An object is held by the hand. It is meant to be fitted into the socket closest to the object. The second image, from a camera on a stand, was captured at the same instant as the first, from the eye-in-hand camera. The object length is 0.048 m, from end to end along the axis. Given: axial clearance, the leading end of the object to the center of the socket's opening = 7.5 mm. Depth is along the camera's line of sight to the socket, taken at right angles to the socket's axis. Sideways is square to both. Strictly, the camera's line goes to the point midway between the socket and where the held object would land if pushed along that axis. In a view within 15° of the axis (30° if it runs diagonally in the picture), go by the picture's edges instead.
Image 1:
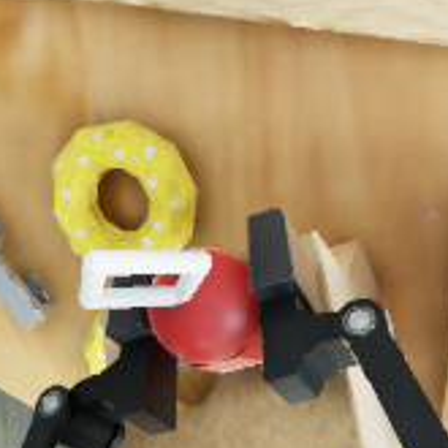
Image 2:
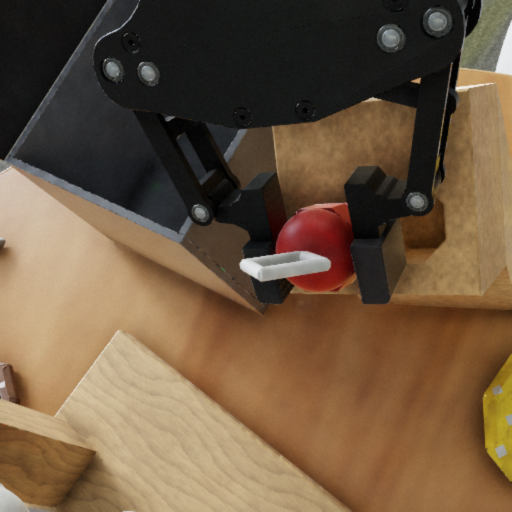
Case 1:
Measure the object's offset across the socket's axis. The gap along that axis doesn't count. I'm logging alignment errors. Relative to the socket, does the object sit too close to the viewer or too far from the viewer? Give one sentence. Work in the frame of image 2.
It sits too far from the viewer.
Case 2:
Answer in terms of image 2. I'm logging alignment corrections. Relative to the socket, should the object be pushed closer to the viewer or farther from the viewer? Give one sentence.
It should be pushed closer to the viewer.
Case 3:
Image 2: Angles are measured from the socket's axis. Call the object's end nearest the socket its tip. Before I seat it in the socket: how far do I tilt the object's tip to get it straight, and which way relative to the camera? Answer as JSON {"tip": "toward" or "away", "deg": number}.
{"tip": "toward", "deg": 4}
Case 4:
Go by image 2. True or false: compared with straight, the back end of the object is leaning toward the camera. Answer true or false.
true
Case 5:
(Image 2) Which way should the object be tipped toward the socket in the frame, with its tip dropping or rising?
rising
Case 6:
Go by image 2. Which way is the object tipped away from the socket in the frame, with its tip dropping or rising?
dropping
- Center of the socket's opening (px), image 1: (178,357)
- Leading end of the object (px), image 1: (234,315)
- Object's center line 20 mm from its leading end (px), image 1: (189,298)
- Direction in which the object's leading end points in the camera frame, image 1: [0.38, 0.23, 0.89]
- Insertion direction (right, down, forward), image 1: [0.36, 0.30, 0.88]
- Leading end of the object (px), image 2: (334,243)
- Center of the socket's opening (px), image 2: (402,222)
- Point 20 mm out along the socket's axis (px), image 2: (378,238)
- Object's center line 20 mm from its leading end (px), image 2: (307,254)
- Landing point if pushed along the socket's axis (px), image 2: (344,237)
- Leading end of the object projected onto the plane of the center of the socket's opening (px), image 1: (246,323)
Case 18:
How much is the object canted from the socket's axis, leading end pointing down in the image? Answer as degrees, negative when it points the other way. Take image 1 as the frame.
-4
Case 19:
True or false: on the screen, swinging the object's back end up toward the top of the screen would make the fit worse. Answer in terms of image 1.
False
